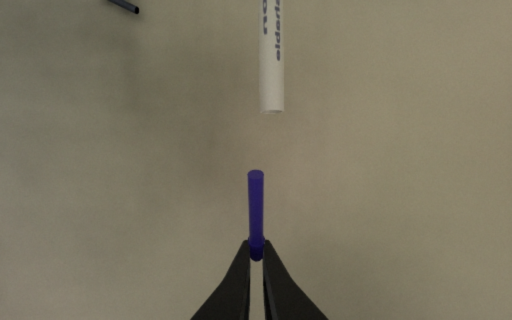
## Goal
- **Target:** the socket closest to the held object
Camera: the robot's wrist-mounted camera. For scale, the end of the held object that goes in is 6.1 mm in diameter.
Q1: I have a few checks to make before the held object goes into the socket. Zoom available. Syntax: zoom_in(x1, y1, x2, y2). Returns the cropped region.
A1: zoom_in(150, 100, 360, 310)
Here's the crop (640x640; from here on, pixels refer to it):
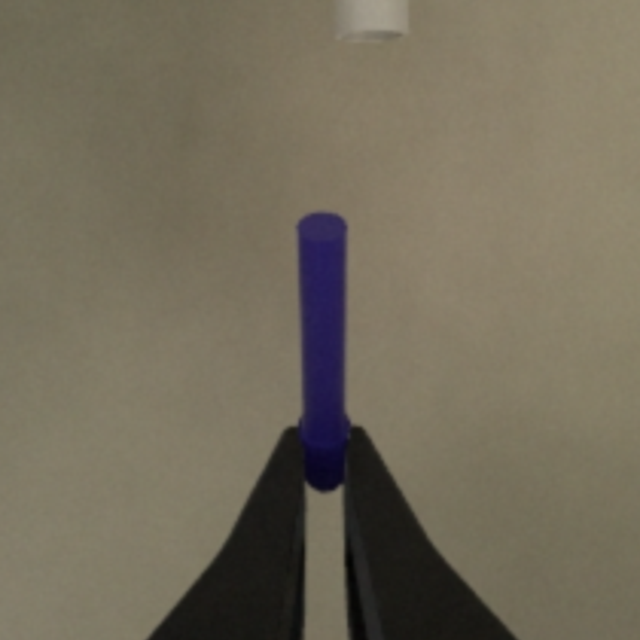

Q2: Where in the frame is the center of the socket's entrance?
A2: (371, 36)

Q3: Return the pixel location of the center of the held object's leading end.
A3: (321, 226)

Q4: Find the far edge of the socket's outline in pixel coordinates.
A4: (370, 40)

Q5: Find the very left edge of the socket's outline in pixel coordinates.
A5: (340, 37)

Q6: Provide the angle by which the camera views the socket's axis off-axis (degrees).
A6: 81

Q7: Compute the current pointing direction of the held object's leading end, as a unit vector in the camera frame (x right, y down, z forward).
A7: [-0.01, -0.85, -0.53]

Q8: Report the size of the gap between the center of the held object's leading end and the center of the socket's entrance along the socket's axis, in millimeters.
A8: 21.6

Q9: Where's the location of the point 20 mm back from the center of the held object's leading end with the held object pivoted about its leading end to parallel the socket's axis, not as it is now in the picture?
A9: (325, 390)

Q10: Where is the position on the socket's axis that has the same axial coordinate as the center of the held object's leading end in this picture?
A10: (374, 228)

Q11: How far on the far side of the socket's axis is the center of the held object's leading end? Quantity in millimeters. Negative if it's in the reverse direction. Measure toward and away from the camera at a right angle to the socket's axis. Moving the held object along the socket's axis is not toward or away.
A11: 2.6

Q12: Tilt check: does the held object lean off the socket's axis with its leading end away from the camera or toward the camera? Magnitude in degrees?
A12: 28 deg toward

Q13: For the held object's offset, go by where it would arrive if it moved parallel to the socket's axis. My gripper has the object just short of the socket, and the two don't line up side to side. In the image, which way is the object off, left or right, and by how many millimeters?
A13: Left, 6.1 mm

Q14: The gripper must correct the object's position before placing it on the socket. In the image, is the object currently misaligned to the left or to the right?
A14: To the left

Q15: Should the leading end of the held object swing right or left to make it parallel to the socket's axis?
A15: Left

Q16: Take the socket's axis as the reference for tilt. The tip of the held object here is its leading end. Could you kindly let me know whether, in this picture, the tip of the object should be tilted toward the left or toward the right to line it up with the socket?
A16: The tip should be tilted toward the left.

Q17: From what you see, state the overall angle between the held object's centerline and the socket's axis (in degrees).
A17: 28
